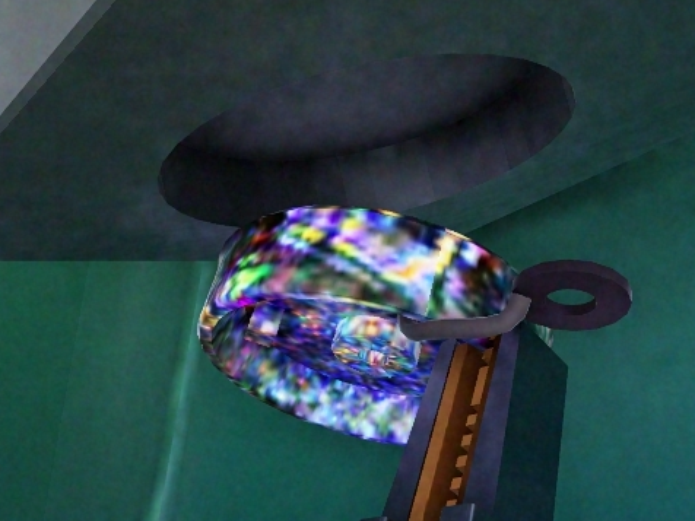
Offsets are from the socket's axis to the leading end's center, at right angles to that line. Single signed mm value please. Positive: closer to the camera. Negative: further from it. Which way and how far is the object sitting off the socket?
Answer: -33.3
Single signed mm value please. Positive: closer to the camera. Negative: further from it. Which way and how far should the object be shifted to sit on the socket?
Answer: 33.3
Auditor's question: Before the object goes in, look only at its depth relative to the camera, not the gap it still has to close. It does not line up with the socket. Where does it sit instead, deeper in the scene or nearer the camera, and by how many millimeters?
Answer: Deeper in the scene, 33.3 mm
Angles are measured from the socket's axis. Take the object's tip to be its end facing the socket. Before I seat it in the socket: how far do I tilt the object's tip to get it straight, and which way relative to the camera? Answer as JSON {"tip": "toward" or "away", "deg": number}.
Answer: {"tip": "toward", "deg": 22}
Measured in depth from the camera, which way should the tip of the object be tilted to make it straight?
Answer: Toward the camera
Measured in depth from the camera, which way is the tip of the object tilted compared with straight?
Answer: Away from the camera
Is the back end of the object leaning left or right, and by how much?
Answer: Left, 24°
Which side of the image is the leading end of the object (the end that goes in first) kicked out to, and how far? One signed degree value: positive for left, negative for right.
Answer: -24°
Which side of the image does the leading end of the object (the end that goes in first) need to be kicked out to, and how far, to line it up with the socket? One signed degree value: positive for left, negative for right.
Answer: 24°
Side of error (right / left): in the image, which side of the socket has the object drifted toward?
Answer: Left
